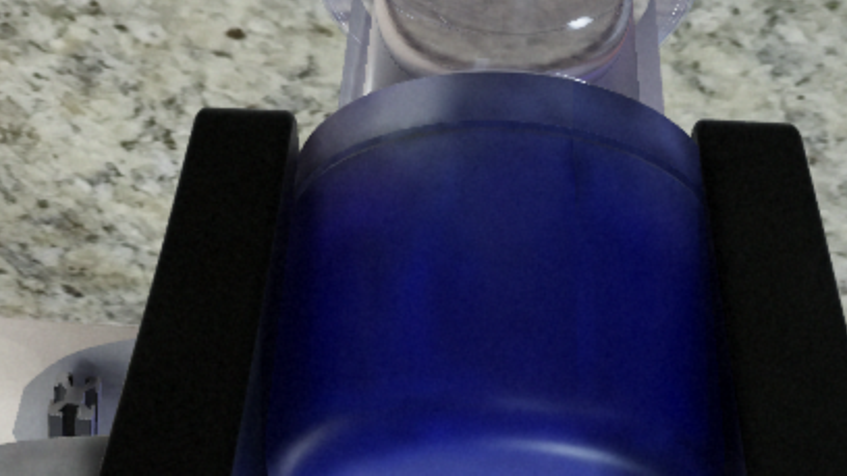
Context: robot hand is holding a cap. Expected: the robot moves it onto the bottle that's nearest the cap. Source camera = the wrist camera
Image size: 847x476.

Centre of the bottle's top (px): (498, 164)
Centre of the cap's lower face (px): (501, 187)
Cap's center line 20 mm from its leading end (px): (497, 465)
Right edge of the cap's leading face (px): (711, 196)
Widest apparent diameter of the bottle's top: 337 px
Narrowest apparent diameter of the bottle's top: 194 px
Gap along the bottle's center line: 2.3 mm
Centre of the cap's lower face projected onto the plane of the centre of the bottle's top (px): (502, 161)

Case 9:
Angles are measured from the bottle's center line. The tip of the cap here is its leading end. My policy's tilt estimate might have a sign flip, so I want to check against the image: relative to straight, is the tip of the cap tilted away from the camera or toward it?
The tip is tilted toward the camera.

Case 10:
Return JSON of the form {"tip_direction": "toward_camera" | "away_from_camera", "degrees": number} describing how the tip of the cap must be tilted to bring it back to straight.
{"tip_direction": "away_from_camera", "degrees": 4}

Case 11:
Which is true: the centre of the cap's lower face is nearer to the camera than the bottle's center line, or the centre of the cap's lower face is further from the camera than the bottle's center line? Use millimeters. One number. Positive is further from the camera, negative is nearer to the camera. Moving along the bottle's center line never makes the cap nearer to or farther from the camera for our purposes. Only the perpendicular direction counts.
-0.4
